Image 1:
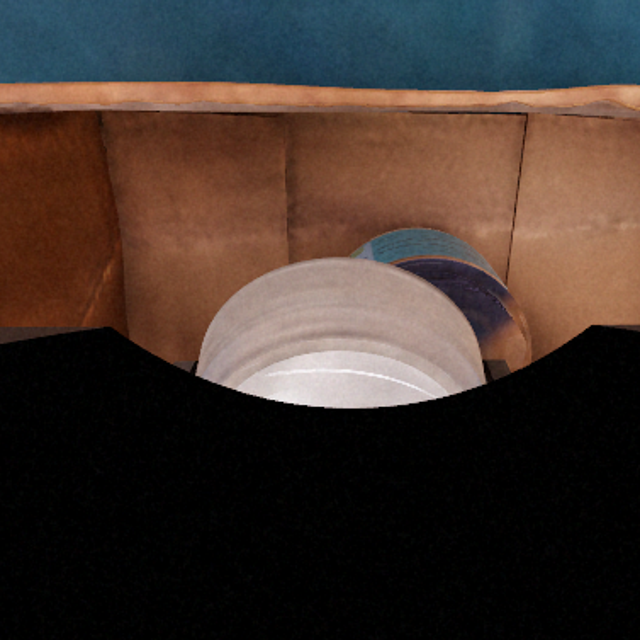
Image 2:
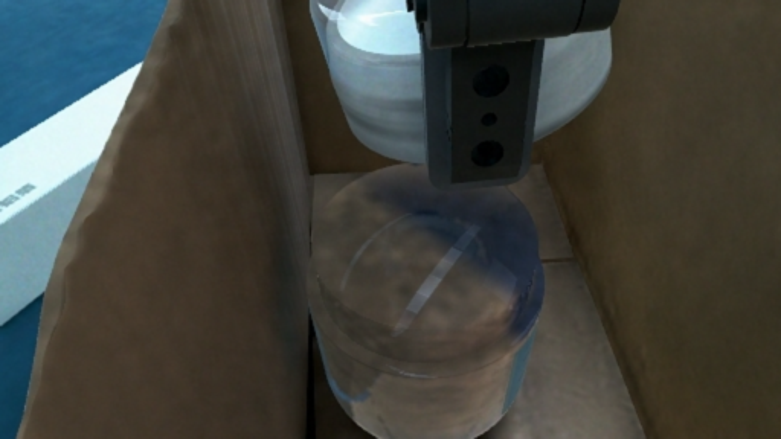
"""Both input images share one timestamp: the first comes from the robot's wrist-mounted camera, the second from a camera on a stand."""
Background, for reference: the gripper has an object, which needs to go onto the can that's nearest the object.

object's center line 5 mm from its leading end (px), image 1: (342,394)
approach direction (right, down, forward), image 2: [0.04, 0.70, 0.71]
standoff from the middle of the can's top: 31.5 mm

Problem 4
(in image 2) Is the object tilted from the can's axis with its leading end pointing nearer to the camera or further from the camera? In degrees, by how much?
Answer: 1 deg further
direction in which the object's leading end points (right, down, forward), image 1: [-0.04, -0.67, 0.74]
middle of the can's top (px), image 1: (433,383)

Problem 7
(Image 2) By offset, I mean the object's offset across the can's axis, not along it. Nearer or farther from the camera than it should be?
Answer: farther
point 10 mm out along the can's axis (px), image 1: (437,398)
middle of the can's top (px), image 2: (423,234)
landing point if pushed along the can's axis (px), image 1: (341,336)
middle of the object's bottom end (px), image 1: (342,381)
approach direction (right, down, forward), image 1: [-0.06, -0.46, 0.89]
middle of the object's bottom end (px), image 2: (470,75)
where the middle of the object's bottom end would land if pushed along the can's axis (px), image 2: (464,164)

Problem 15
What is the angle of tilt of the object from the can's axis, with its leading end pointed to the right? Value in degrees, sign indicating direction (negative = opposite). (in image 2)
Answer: +15

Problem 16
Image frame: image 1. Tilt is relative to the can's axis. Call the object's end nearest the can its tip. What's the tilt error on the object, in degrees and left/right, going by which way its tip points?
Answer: 3° right

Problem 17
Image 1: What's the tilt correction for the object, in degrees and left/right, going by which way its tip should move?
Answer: 3° left

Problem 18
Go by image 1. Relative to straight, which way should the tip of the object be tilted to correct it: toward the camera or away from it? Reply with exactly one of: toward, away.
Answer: away

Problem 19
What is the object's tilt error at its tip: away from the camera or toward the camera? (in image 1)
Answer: The tip is off by 14° toward the camera.
